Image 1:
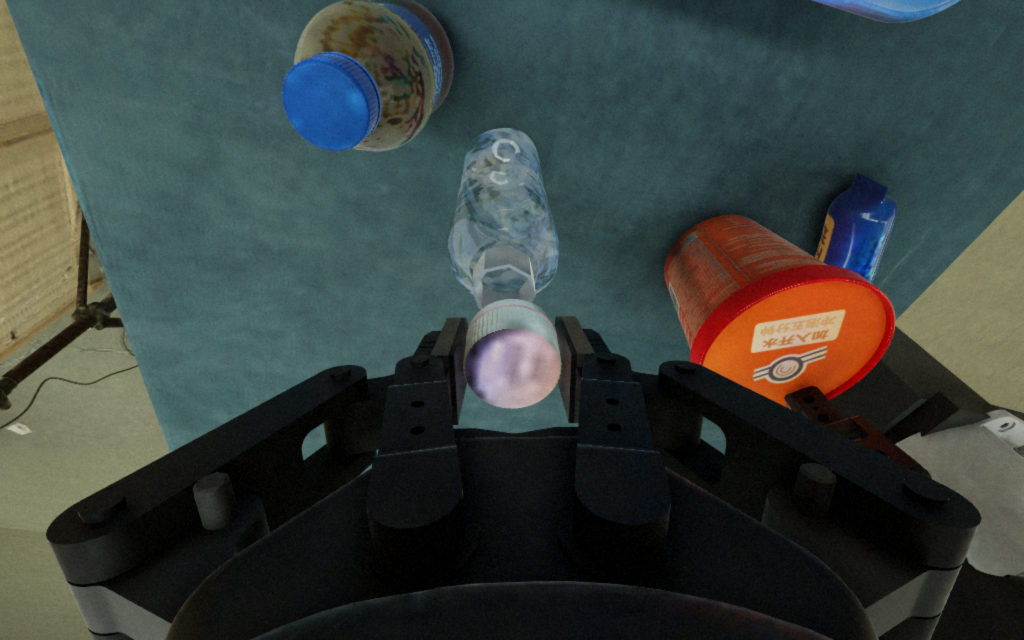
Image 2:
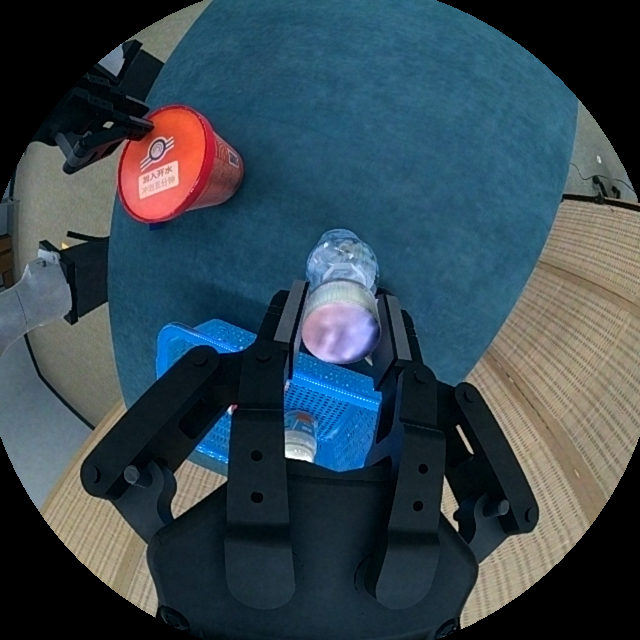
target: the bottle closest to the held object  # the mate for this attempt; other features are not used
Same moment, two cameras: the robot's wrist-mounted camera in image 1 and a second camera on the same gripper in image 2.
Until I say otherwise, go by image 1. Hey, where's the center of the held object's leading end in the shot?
(511, 339)
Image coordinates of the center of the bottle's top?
(504, 292)
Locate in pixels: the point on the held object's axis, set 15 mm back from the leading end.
(512, 362)
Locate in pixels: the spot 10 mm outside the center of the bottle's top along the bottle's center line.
(504, 306)
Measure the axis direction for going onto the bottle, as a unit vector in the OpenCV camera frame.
[-0.02, -0.60, 0.80]
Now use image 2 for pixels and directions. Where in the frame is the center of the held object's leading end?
(341, 309)
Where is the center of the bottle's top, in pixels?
(344, 289)
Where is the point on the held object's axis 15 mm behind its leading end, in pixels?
(341, 329)
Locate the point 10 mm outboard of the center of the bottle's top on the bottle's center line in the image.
(345, 295)
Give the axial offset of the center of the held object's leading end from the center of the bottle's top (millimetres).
31 mm
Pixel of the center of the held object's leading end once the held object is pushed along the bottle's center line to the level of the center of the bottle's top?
(340, 288)
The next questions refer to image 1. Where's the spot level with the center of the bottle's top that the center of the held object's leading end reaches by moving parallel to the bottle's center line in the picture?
(510, 292)
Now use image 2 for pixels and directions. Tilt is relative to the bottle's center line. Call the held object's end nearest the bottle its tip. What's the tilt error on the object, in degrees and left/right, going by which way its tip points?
2° right
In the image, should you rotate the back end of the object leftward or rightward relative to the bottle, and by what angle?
Rightward, 2°
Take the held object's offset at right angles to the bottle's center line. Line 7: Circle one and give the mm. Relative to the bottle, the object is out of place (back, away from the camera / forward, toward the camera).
Forward, toward the camera, 1 mm
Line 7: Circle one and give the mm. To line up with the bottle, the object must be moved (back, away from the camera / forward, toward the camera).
Back, away from the camera, 1 mm
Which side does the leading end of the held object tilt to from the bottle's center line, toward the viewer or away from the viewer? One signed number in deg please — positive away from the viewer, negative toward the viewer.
-9
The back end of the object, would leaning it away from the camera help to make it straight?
No
